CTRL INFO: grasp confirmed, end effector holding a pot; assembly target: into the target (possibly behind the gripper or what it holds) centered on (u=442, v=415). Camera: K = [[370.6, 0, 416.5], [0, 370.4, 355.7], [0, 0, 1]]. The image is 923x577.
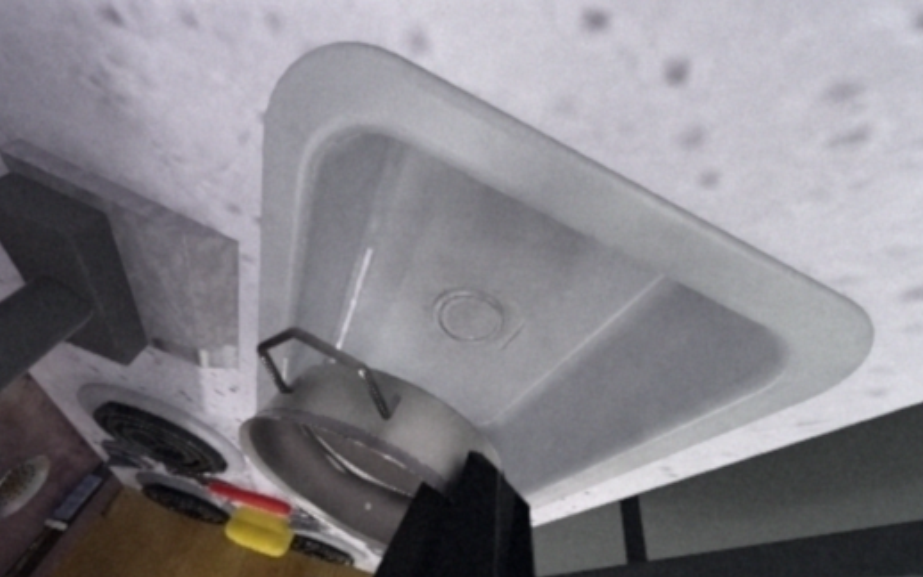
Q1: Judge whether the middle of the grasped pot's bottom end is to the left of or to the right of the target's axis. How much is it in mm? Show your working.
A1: Leading end at [391, 442], target at [442, 415]
Gap along the axis ≈ 29.0 mm
Pushed straight in, it lands at [409, 386]
Its miss has a component of 39.4 px left
Scale that way ≈ 2.13 px/mm
Offset = 39.4 / 2.13 = 18.5 mm
So: Left, 18.5 mm
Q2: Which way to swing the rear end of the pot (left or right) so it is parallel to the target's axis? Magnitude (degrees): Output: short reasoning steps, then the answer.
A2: Leading end at [391, 442]
20 mm back along its center line: [368, 486]
If it were straight, that would be at [376, 490]
The difference has a component of 8.8 px left
At about 2.68 px/mm, that's 8.8 / 2.68 = 3.3 mm
Its rear end leans asin(3.3 / 20) = 9° that way, so its leading end points right
So: Right, 9°
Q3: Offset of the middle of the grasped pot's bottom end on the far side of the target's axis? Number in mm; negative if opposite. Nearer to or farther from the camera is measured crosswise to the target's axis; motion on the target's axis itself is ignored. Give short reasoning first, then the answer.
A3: Leading end at [391, 442], target at [442, 415]
Gap along the axis ≈ 29.0 mm
Pushed straight in, it lands at [409, 386]
Its miss has a component of 19.5 px to the near side
Scale that way ≈ 1.17 px/mm
Offset = 19.5 / 1.17 = 16.7 mm
So: -16.7
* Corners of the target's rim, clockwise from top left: [315, 91], [839, 359], [482, 520], [273, 439]
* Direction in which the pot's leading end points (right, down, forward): [0.39, -0.68, 0.62]
